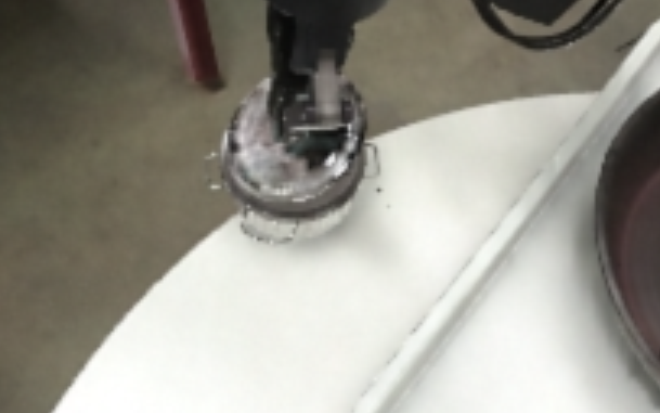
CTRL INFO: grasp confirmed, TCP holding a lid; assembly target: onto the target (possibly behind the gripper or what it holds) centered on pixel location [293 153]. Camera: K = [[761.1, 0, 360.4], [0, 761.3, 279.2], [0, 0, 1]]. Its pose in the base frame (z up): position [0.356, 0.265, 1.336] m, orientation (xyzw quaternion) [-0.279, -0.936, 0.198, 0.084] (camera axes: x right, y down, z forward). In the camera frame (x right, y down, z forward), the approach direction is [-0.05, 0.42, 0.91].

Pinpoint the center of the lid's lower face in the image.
(294,133)

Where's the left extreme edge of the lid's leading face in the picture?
(226,149)

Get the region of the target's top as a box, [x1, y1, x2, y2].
[218, 93, 367, 217]

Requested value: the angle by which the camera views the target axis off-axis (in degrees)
34

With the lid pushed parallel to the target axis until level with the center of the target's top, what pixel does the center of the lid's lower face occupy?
(296,158)

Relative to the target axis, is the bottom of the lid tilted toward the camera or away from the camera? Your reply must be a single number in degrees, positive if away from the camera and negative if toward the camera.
4

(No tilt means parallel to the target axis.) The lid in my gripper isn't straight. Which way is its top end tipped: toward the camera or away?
Toward the camera.

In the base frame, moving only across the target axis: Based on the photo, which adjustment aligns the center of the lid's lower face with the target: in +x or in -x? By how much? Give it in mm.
Unclear from this view: probably between 7.0 mm -x and 3.0 mm +x. A closer look or another angle would help.

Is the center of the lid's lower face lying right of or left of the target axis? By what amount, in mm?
1.8 mm right

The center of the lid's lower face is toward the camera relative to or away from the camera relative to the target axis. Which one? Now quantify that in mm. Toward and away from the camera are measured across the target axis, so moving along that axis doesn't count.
Unclear from this view: probably between 11.0 mm toward and 1.0 mm away. A closer look or another angle would help.

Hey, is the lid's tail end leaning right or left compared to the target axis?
left

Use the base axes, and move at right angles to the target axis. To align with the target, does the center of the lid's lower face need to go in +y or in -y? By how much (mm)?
Hard to tell from this view: probably between 11.0 mm -y and 0.0 mm. A closer look or another angle would help.

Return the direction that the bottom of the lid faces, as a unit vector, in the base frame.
[-0.35, 0.11, -0.93]

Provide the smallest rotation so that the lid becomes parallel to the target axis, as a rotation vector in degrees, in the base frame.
[-6, -20, 0]
